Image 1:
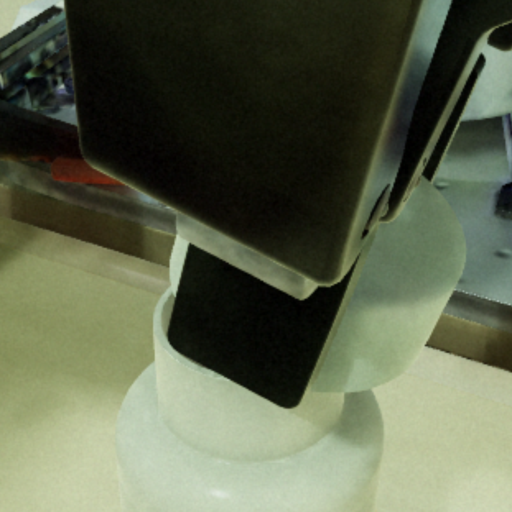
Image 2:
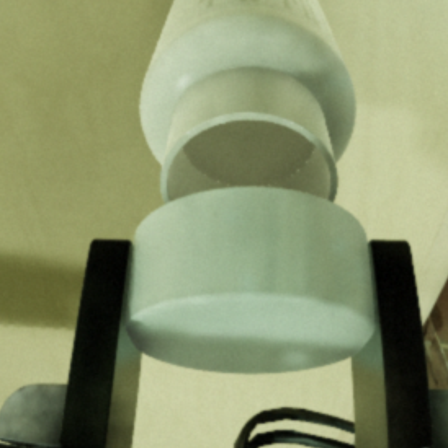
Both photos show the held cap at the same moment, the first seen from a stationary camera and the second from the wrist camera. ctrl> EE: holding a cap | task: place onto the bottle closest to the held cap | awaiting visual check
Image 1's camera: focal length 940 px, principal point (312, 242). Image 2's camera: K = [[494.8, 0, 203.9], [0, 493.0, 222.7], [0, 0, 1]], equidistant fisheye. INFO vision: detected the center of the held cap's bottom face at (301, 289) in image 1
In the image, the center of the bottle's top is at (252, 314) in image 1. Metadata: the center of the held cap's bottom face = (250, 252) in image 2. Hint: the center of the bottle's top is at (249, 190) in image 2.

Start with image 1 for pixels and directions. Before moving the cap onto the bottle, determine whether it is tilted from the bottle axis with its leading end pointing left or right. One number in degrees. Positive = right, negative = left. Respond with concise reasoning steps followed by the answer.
Leading end at (301, 289)
10 mm back along its center line: (318, 245)
If it were straight, that would be at (303, 239)
The difference has a component of 15.2 px right
At about 6.25 px/mm, that's 15.2 / 6.25 = 2.4 mm
Its rear end leans asin(2.4 / 10) = 14° that way, so its leading end points left
Answer: -14
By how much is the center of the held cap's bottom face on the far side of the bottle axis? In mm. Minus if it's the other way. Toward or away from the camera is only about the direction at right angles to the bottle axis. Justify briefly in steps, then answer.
Image 1: leading end at (301, 289), bottle at (252, 314)
Image 2: leading end at (250, 252), bottle at (249, 190)
Let g be the gap along the axis, d the offset away from image 1's camera, and s the offset to the right in image 1
s ≈ 8.3 mm
In image 1 it looks 4.2 mm out along the axis: 0.78 g + 0.62 d - 0.02 s = 4.2
In image 2 it looks 0.2 mm across the axis (right is positive): 0.93 d + 0.37 s = 0.2
Solving: g = 8.1 mm, d = -3.1 mm
Answer: -3.1
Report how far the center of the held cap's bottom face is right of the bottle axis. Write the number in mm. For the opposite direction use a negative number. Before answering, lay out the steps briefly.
Leading end at (301, 289), bottle at (252, 314)
Gap along the axis ≈ 8.1 mm
Pushed straight on, it lands at (299, 327)
Its miss has a component of 48.0 px right
Scale that way ≈ 5.82 px/mm
Offset = 48.0 / 5.82 = 8.2 mm
Answer: 8.2
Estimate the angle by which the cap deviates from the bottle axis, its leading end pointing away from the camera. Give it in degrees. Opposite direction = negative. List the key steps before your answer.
Leading end at (301, 289)
10 mm back along its center line: (318, 245)
If it were straight, that would be at (303, 239)
The difference has a component of 3.5 px toward the camera
At about 3.5 px/mm, that's 3.5 / 3.5 = 1.0 mm
Its rear end leans asin(1.0 / 10) = 6° that way, so its leading end points away from the camera
Answer: 6
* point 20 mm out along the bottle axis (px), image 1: (253, 217)
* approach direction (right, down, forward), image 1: [-0.04, 0.83, 0.56]
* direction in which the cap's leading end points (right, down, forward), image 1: [-0.29, 0.74, 0.61]
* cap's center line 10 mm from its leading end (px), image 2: (250, 301)
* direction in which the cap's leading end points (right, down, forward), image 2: [0.05, -0.86, 0.52]
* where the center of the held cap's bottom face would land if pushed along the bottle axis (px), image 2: (250, 223)
